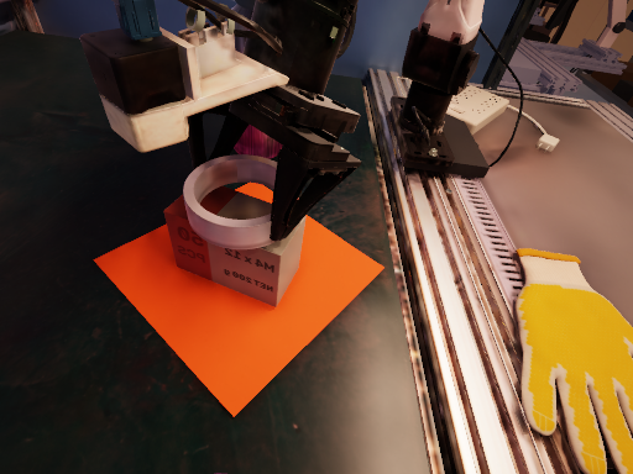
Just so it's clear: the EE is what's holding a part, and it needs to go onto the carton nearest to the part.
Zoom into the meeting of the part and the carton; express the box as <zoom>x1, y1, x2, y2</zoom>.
<zoom>160, 70, 430, 340</zoom>
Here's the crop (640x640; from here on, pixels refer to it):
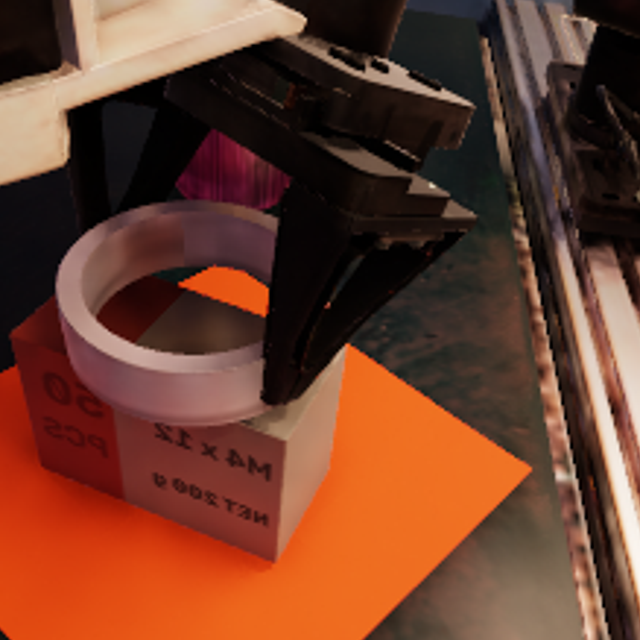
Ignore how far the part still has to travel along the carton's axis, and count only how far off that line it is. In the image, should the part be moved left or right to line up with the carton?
Left
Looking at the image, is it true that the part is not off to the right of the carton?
No
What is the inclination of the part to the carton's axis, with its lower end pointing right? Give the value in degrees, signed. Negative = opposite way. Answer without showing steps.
1
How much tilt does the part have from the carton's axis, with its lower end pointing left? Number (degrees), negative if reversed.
-1
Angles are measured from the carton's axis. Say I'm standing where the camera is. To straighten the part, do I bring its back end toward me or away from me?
Away
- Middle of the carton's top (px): [183, 339]
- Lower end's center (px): [199, 331]
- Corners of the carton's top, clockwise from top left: [6, 333], [97, 254], [348, 344], [287, 441]
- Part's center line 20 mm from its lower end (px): [197, 286]
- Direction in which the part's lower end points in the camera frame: [-0.11, 0.68, 0.73]
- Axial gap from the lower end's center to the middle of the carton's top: 5.8 mm
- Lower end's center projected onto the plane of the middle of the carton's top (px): [199, 344]
